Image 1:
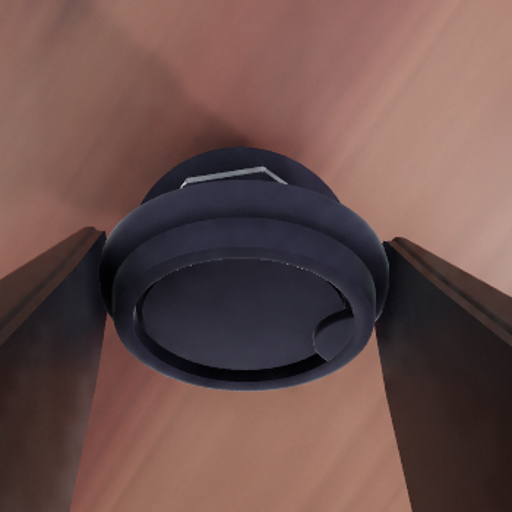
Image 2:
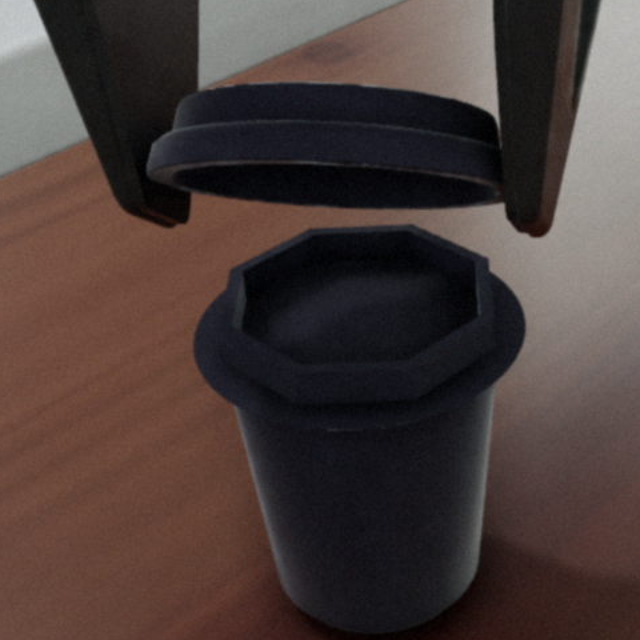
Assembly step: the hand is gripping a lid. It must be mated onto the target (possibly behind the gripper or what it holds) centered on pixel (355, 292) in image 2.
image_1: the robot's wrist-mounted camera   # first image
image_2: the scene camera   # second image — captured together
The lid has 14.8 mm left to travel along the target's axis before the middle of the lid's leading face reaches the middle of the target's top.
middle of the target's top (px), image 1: (241, 271)
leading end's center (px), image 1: (242, 276)
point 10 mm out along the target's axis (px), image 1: (241, 296)
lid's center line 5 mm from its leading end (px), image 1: (242, 311)
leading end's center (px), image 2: (335, 188)
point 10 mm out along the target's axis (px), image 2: (349, 209)
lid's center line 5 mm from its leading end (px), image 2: (338, 137)
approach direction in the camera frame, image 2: [0.04, 0.85, 0.53]
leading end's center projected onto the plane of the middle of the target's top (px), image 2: (346, 314)
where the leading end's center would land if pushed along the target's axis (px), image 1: (242, 242)

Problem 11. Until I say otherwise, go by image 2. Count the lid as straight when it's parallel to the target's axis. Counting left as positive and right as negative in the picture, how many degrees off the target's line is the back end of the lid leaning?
-7°

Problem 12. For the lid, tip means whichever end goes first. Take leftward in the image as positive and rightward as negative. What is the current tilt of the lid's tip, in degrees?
7°

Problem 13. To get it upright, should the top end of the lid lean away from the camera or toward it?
toward

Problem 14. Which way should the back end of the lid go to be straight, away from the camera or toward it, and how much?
Toward the camera, 35 degrees.

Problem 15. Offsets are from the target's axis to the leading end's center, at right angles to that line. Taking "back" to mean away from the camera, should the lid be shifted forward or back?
back

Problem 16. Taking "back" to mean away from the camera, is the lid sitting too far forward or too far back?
too far forward

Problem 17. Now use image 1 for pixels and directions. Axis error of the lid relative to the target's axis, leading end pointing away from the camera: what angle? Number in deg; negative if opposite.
-35

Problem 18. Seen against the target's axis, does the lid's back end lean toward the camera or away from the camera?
away
